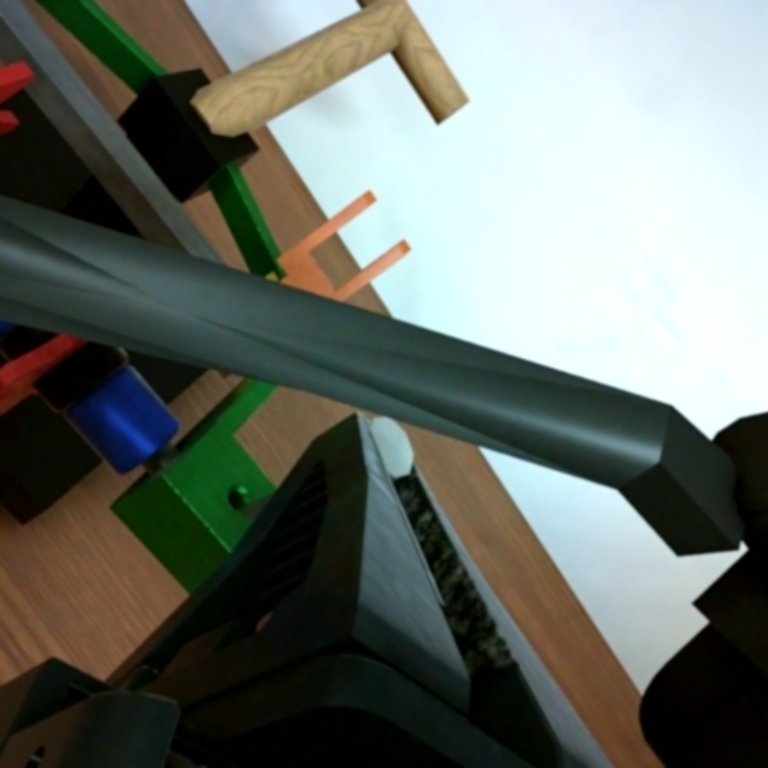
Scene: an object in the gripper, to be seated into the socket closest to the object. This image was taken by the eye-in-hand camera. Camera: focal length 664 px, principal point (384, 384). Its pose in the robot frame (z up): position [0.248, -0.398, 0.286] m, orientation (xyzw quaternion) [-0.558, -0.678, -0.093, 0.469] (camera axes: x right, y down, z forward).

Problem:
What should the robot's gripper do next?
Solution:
Move the object 5 mm toward the top of the picture and 8 mm to the far side. Then guide it straight in.
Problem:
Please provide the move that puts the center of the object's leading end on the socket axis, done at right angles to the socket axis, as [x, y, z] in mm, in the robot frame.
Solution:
[-8.5, 3.9, 0.0]
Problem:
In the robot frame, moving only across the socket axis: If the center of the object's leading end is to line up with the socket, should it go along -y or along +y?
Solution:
+y
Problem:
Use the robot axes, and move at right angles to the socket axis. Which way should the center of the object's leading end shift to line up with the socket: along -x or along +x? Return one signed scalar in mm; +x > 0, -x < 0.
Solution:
-9
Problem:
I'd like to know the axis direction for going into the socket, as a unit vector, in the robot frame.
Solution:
[0.00, 0.00, -1.00]
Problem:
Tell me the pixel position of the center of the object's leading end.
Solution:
(243, 515)
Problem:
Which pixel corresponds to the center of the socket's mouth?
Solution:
(238, 498)
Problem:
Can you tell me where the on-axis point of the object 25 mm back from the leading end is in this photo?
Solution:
(305, 486)
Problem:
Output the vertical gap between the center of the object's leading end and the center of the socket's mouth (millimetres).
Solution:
8
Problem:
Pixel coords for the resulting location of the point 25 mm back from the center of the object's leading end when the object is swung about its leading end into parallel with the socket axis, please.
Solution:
(306, 486)
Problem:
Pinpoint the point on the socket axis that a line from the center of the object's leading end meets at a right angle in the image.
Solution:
(256, 489)
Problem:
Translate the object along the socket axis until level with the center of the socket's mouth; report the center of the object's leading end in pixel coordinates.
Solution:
(225, 524)
